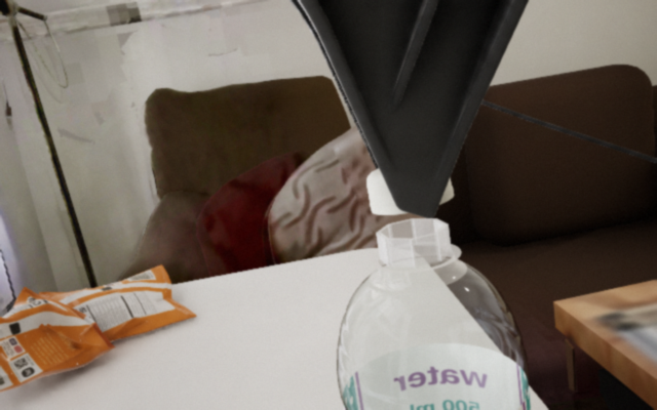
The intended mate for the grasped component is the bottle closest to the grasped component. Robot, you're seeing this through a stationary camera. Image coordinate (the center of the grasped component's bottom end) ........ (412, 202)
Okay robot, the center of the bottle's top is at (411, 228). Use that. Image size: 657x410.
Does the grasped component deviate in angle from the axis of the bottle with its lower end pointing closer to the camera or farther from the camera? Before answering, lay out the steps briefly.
If it were straight, the grasped component would be seen about 75° from end-on
It's seen about 78° from end-on
Its upper end leans 78 - 75 = 3° farther from the camera, so its lower end points closer to the camera
Final answer: Closer

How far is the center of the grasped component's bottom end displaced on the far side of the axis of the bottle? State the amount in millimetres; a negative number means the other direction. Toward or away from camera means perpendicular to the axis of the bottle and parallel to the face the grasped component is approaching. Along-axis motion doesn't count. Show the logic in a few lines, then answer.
Lower end at (412, 202), bottle at (411, 228)
Gap along the axis ≈ 5.2 mm
Pushed straight on, it lands at (414, 217)
Its miss has a component of 11.2 px farther from the camera
Scale that way ≈ 0.85 px/mm
Offset = 11.2 / 0.85 = 13.2 mm
Final answer: 13.2

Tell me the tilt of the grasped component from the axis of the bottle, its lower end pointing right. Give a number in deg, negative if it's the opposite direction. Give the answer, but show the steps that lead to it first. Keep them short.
Lower end at (412, 202)
10 mm back along its center line: (406, 174)
If it were straight, that would be at (408, 174)
The difference has a component of 2.1 px left
At about 2.98 px/mm, that's 2.1 / 2.98 = 0.7 mm
Its upper end leans asin(0.7 / 10) = 4° that way, so its lower end points right
Final answer: 4
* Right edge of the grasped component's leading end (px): (453, 194)
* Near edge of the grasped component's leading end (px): (413, 212)
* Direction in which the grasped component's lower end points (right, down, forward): [0.22, 0.96, 0.19]
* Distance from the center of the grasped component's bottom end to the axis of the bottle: 13.3 mm
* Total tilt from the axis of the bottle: 5°
